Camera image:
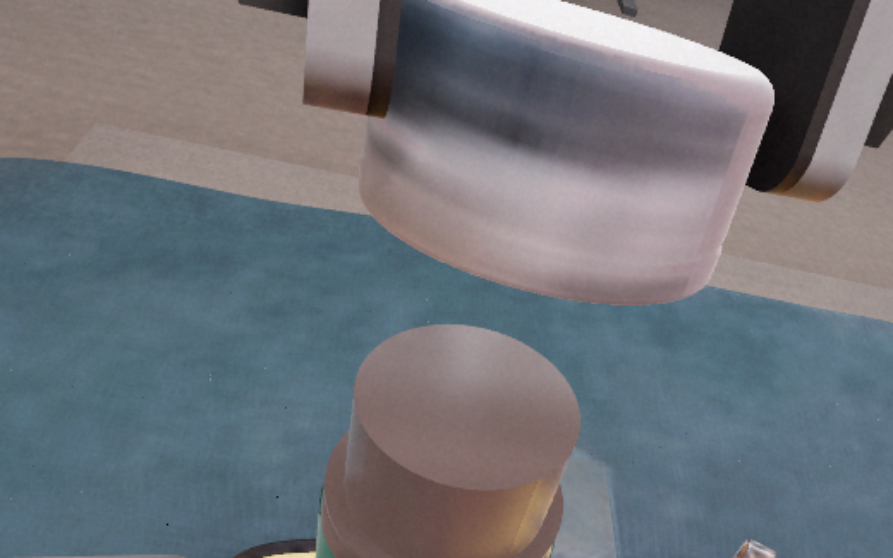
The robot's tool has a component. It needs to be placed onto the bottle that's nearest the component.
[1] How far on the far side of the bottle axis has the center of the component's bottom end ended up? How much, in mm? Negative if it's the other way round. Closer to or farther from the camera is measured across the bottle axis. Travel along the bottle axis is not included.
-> -1.3
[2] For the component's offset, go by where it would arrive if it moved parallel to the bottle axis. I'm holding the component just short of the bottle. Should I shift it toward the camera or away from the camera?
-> I should shift it away from the camera.
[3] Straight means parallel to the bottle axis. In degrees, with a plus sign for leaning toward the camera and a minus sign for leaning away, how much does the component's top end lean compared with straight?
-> -11°
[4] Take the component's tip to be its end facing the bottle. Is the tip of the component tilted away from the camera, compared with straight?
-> No
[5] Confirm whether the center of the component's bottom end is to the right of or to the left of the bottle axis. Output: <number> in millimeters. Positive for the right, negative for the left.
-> 2.1
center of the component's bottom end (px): x=539, y=223
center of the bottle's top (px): x=471, y=398
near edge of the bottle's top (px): x=445, y=484
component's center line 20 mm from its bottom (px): x=587, y=28
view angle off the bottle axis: 46°
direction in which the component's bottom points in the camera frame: [-0.24, 0.82, 0.51]
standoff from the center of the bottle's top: 29.9 mm
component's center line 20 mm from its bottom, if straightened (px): x=593, y=39
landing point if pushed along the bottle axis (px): x=484, y=408
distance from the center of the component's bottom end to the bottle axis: 2.5 mm
